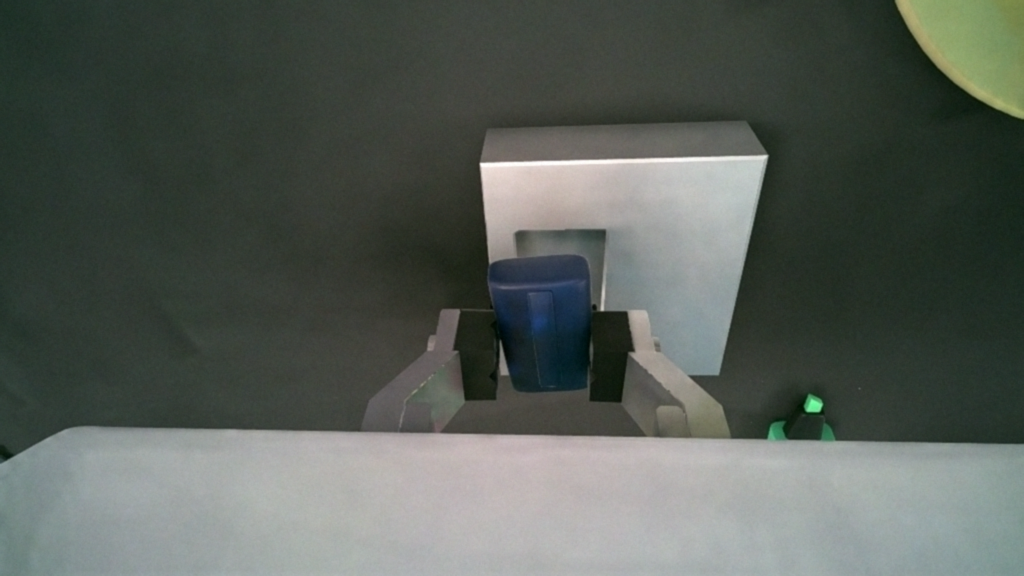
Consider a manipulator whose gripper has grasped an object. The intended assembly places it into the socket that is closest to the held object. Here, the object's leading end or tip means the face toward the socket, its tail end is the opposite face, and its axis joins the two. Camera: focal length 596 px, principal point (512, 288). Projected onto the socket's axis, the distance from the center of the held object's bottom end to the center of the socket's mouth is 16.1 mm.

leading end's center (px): (544, 311)
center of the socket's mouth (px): (560, 286)
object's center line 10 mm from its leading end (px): (543, 336)
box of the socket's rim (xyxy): [512, 228, 609, 336]
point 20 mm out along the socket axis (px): (561, 332)
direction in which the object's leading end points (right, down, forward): [0.05, -0.61, 0.79]
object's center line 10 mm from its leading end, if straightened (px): (544, 336)
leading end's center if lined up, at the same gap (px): (561, 323)
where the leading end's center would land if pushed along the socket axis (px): (545, 275)
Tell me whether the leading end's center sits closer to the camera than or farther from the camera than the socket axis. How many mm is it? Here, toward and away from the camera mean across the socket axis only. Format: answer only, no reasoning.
closer, 4.3 mm
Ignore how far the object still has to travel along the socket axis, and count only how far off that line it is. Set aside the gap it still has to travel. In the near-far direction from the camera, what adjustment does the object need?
Move it farther from the camera.
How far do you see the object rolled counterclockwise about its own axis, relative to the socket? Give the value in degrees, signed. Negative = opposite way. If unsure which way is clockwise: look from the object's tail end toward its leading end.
4
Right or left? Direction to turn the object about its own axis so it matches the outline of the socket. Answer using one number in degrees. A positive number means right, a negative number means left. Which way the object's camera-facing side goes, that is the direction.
4
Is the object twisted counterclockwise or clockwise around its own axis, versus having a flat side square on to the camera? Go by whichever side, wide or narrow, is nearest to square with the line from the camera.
counterclockwise
